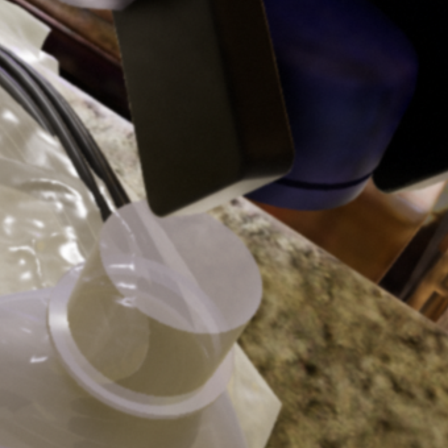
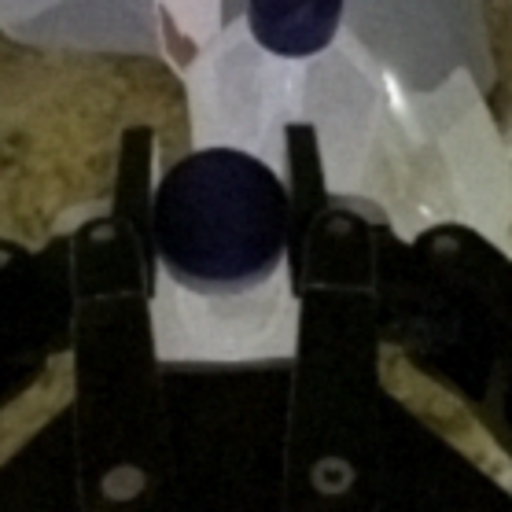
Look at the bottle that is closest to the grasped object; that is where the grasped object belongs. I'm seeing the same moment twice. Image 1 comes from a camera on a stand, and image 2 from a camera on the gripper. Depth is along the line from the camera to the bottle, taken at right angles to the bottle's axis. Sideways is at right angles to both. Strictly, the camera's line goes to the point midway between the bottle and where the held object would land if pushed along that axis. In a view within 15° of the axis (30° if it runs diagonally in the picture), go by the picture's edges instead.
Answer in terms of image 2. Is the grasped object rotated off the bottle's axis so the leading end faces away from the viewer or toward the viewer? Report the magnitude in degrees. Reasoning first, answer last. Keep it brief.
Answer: Leading end at [221, 234]
20 mm back along its center line: [219, 207]
If it were straight, that would be at [219, 197]
The difference has a component of 10.0 px toward the viewer
At about 4.26 px/mm, that's 10.0 / 4.26 = 2.3 mm
Its top leans asin(2.3 / 20) = 7° that way, so its leading end points away from the viewer
=> 7° away
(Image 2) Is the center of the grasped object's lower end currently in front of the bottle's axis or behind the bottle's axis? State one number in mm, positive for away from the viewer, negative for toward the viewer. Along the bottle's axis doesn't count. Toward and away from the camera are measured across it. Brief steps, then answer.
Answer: Image 2: leading end at [221, 234], bottle at [231, 271]
Image 1: leading end at [260, 137], bottle at [182, 262]
Let g be the gap along the axis, d the offset away from image 2's camera, and s the offset to the right in image 2
s ≈ -2.1 mm
In image 2 it looks 8.7 mm out along the axis: 0.35 g + 0.94 d + 0.01 s = 8.7
In image 1 it looks 19.8 mm out along the axis: 0.74 g - 0.46 d - 0.49 s = 19.8
Solving: g = 25.3 mm, d = -0.1 mm
=> -0.1
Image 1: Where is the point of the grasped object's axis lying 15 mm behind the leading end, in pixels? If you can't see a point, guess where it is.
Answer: [301, 43]
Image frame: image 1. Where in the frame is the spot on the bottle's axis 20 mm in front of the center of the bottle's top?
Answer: [233, 167]
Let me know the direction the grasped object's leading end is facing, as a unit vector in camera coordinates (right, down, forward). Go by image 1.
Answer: [-0.28, 0.76, 0.59]
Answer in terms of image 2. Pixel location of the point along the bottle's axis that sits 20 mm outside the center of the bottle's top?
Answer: [230, 242]
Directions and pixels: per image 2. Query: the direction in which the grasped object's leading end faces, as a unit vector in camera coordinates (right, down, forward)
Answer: [-0.02, 0.32, 0.95]
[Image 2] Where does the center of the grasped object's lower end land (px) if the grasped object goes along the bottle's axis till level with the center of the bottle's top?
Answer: [222, 272]
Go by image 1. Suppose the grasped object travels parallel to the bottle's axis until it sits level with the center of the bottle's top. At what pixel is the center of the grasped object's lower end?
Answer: [194, 260]
